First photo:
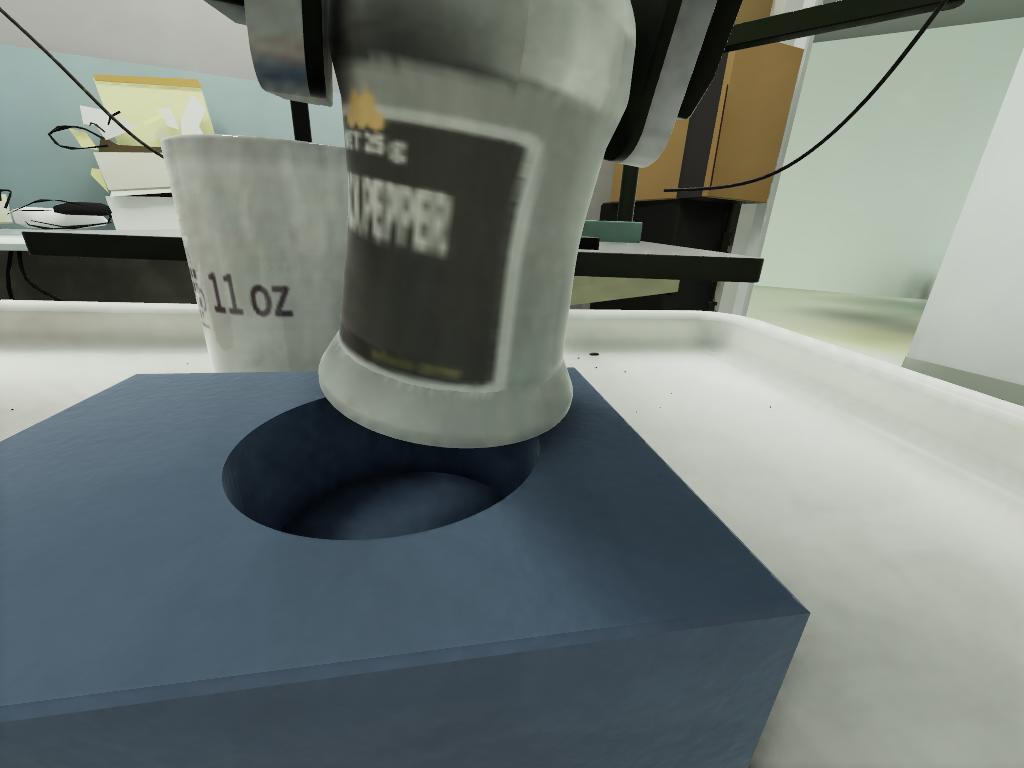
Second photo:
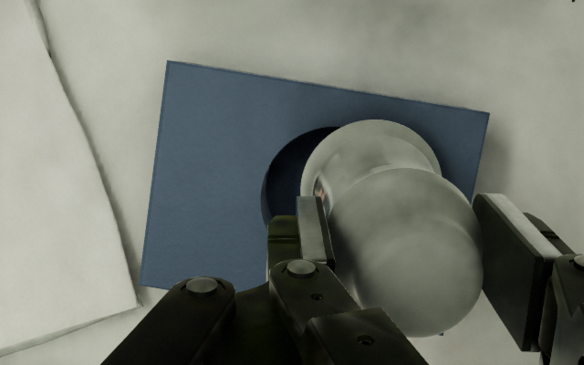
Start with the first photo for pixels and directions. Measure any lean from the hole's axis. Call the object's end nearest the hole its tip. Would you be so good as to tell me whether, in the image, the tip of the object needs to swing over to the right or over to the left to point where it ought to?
It needs to swing 5° over to the right.

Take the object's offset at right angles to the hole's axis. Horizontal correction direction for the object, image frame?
left

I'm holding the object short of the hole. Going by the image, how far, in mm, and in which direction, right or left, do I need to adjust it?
10.2 mm, left

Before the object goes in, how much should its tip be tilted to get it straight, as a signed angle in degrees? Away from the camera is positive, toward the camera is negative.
-7°

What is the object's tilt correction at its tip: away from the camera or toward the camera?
The tip needs 7° toward the camera.

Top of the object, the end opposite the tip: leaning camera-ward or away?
Camera-ward

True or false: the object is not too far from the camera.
False

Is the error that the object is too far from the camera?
Yes

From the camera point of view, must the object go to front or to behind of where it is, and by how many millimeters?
To front, 7.1 mm
